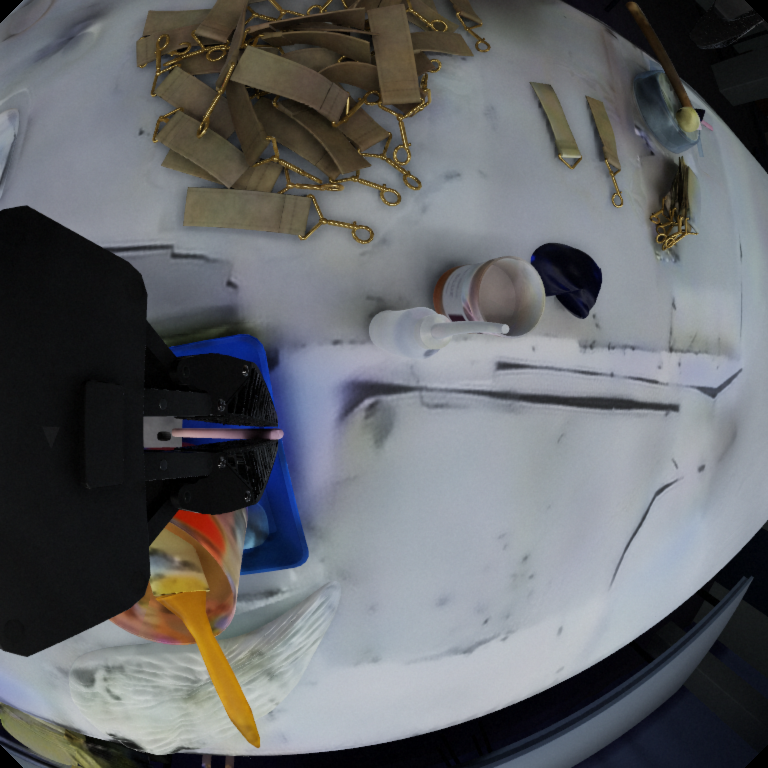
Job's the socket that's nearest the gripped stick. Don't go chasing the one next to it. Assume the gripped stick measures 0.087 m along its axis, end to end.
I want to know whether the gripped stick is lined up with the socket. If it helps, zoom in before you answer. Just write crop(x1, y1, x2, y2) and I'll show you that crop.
crop(130, 380, 230, 480)
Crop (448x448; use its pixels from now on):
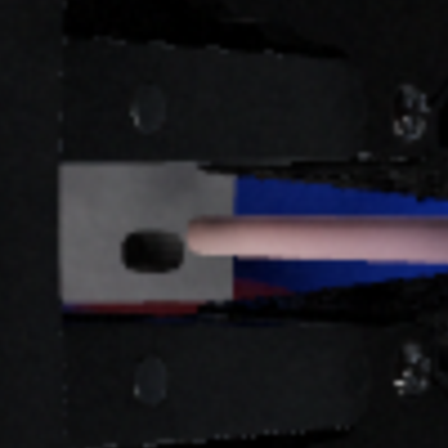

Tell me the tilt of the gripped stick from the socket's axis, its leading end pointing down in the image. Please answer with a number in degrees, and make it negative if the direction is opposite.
2

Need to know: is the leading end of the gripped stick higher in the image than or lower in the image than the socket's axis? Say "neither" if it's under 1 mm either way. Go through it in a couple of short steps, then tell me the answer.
Leading end at [210, 234], socket at [153, 251]
Gap along the axis ≈ 14.6 mm
Pushed straight in, it lands at [152, 230]
Its miss has a component of 21.3 px up in the image
Scale that way ≈ 6.54 px/mm
Offset = 21.3 / 6.54 = 3.3 mm
Answer: higher

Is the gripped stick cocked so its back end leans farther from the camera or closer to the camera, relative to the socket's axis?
closer
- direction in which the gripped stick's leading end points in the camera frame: [-0.94, 0.07, 0.34]
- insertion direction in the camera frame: [-0.96, 0.03, 0.29]
